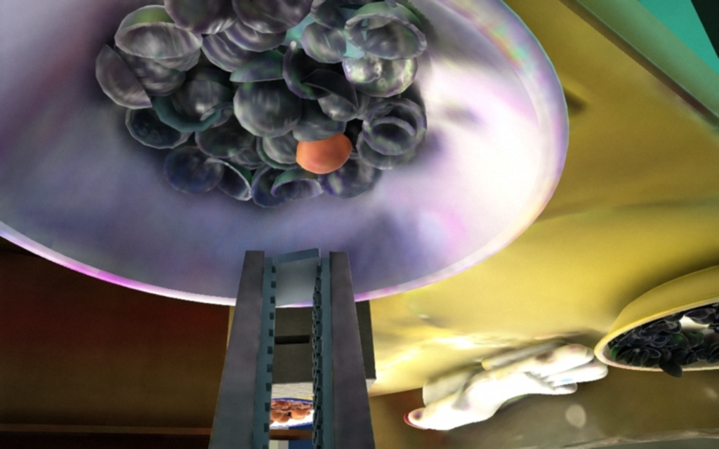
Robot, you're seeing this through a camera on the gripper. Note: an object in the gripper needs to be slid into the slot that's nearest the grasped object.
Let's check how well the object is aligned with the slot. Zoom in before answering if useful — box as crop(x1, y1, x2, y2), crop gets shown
crop(210, 200, 380, 370)
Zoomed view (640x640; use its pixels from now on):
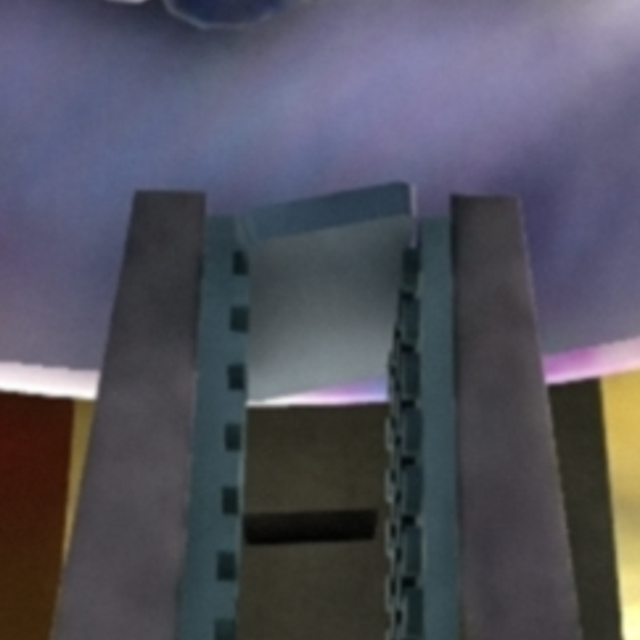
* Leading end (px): [313, 379]
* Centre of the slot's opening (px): [310, 527]
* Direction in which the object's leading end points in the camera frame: [-0.14, 0.45, 0.88]
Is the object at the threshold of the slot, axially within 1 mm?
No
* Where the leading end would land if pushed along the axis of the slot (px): [311, 493]
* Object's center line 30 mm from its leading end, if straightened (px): [316, 228]
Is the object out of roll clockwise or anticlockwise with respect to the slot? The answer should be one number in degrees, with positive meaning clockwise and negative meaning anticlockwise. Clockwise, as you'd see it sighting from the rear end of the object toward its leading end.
-11
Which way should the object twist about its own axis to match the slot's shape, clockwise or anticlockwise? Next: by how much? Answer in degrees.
Clockwise, 11 degrees
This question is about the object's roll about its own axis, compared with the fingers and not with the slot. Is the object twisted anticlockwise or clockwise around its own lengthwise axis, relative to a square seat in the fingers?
Anticlockwise
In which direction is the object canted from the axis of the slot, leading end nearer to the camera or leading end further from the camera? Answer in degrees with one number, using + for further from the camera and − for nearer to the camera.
+1
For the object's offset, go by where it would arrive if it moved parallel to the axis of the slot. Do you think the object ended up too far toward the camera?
No
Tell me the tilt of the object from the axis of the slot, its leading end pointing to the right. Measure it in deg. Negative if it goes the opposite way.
-1
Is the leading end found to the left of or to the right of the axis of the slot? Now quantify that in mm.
0 mm
